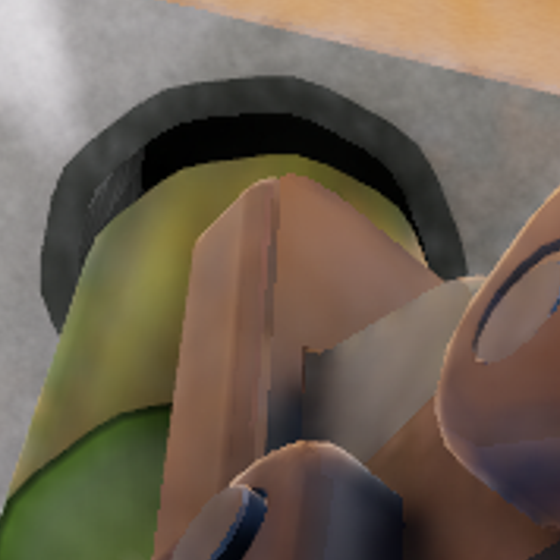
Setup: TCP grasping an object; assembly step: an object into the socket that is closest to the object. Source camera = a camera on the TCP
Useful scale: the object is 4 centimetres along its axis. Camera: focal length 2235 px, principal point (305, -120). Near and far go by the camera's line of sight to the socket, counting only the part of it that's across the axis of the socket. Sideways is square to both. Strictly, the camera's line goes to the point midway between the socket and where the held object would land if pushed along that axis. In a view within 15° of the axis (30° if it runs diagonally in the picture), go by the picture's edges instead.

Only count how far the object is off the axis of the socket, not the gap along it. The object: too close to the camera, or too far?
Too close
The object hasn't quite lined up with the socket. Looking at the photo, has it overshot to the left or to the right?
It has overshot to the right.
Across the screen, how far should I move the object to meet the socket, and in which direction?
2 mm to the left
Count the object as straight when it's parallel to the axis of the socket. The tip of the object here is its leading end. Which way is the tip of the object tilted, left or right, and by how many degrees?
Left, 6 degrees
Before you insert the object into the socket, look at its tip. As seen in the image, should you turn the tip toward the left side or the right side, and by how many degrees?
The right side, 6 degrees
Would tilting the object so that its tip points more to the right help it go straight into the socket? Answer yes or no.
yes
